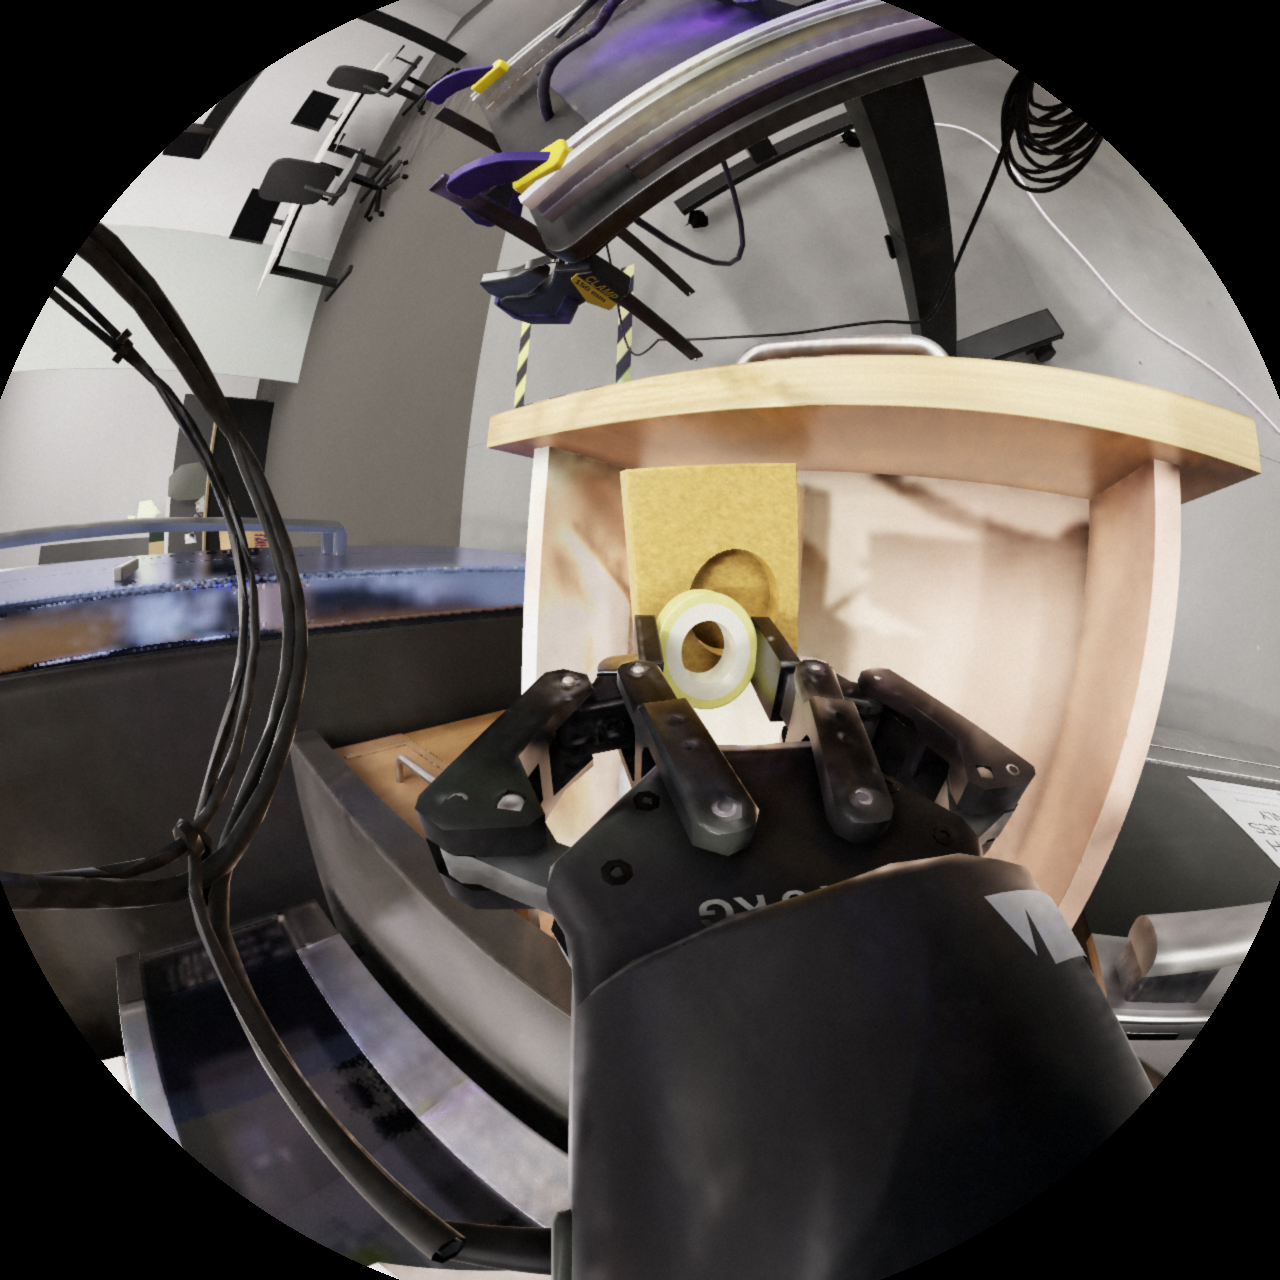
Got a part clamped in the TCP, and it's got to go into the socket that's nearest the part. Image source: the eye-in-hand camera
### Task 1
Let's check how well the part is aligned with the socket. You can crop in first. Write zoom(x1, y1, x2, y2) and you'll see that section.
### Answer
zoom(550, 520, 840, 810)
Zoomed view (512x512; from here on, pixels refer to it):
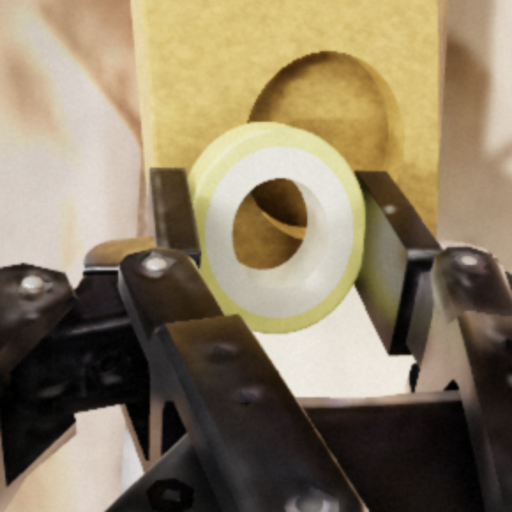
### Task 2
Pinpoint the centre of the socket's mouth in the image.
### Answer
[326, 149]
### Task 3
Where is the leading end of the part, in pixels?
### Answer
[263, 219]
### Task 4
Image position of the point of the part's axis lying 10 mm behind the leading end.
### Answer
[273, 229]
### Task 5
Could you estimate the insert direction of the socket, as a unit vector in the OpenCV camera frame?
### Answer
[-0.13, -0.31, 0.94]
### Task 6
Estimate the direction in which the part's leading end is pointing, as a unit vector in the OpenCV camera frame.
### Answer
[-0.06, -0.19, 0.98]
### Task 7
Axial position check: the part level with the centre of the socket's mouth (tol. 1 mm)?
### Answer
no
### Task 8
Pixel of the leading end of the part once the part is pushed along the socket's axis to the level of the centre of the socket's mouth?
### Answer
[251, 203]
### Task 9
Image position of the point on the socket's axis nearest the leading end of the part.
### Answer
[342, 161]
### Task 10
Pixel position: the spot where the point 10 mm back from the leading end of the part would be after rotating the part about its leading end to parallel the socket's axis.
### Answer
[276, 235]
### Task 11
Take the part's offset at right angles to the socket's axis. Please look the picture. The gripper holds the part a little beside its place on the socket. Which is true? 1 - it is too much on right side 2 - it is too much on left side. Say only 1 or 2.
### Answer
2
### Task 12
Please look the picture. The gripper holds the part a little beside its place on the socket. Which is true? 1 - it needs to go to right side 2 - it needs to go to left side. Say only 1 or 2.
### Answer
1
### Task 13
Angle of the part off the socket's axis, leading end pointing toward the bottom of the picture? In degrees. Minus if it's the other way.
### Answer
8
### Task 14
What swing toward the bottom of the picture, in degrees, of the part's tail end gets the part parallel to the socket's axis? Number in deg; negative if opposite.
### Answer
8
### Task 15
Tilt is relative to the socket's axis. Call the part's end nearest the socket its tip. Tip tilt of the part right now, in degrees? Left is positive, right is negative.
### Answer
-4°
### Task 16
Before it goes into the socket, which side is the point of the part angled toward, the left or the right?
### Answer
It's angled toward the right.
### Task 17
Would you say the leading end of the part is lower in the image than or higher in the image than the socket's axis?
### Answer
lower
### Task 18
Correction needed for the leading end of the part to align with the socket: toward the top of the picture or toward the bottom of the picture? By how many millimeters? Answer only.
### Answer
up, 12.1 mm
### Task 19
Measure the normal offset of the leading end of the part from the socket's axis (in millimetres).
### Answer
20.7 mm
